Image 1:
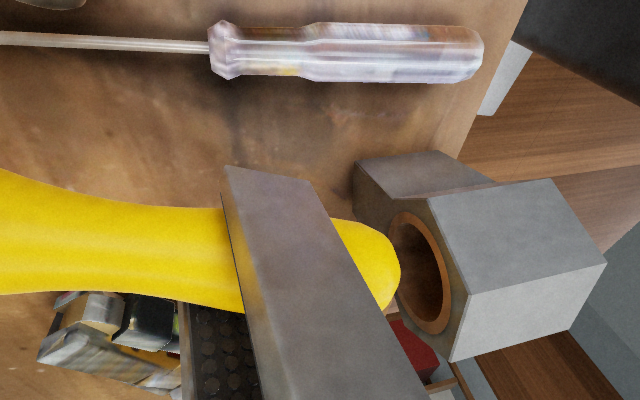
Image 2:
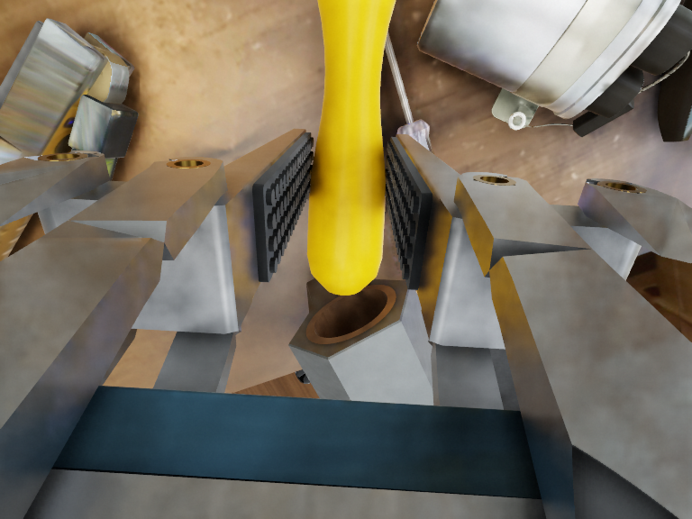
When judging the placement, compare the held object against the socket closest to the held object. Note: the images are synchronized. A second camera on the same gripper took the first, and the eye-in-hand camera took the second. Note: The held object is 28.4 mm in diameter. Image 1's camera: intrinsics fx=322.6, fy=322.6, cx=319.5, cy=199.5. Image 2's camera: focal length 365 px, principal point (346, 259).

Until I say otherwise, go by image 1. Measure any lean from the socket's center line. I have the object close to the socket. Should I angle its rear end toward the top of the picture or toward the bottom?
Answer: Bottom
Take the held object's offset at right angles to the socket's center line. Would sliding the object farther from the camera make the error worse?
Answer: No
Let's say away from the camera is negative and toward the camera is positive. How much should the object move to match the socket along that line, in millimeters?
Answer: -1 mm
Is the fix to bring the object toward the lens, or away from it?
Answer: Away from the lens, 1 mm.
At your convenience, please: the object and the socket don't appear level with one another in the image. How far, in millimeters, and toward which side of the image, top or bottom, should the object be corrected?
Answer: Toward the bottom, 1 mm
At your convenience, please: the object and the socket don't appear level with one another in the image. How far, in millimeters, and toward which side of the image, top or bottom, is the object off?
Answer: Toward the top, 1 mm
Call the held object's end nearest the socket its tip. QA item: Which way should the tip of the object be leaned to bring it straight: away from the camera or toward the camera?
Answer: The tip should be leaned 23.7° toward the camera.
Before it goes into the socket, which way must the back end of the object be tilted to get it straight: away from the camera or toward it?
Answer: The back end must be tilted 23.7° away from the camera.
